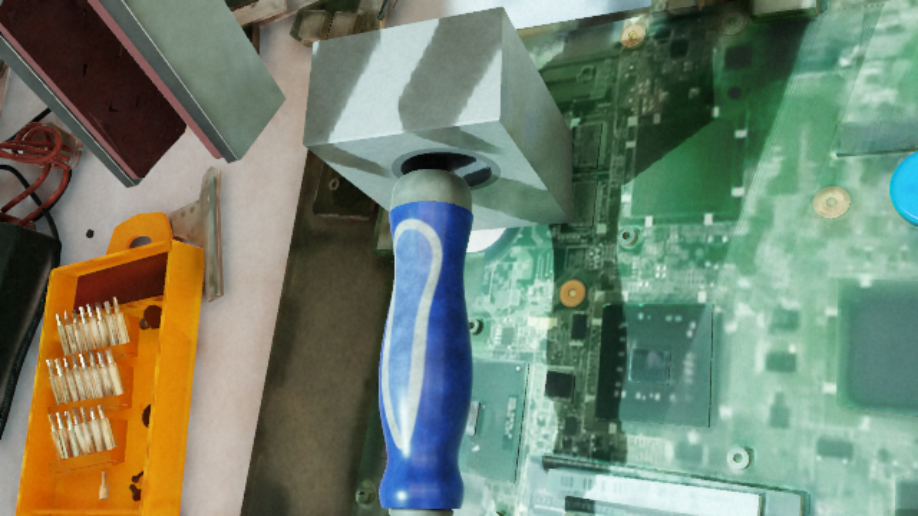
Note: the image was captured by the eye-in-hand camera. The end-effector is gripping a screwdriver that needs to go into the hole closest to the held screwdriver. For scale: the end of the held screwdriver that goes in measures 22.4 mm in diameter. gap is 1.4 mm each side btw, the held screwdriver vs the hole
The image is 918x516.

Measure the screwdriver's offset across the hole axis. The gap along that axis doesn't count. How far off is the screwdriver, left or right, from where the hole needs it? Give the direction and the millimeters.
4 mm left
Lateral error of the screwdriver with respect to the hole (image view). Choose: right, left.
Left
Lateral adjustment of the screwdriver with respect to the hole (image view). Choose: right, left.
Right
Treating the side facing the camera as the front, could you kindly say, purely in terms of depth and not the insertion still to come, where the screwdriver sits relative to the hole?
Behind it
